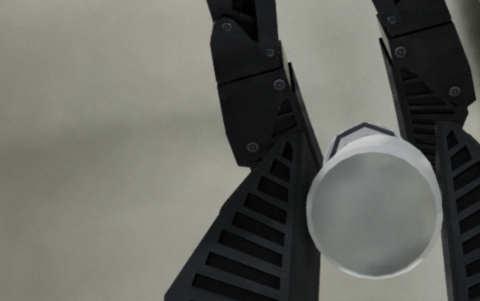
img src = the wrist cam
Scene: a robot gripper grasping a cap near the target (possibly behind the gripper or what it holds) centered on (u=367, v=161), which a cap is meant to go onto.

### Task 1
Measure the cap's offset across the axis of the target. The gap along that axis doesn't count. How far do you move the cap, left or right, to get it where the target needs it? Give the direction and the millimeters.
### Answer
4 mm left
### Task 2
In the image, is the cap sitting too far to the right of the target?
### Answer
Yes
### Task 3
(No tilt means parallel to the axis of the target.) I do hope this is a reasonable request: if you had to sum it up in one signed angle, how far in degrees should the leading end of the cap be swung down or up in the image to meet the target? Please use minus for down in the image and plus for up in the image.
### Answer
-11°
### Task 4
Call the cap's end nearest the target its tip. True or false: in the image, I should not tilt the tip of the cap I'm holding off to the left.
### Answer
False
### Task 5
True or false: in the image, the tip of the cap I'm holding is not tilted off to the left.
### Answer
True
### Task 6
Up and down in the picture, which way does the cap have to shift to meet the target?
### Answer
Up
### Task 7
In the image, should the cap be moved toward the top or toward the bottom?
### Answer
Top
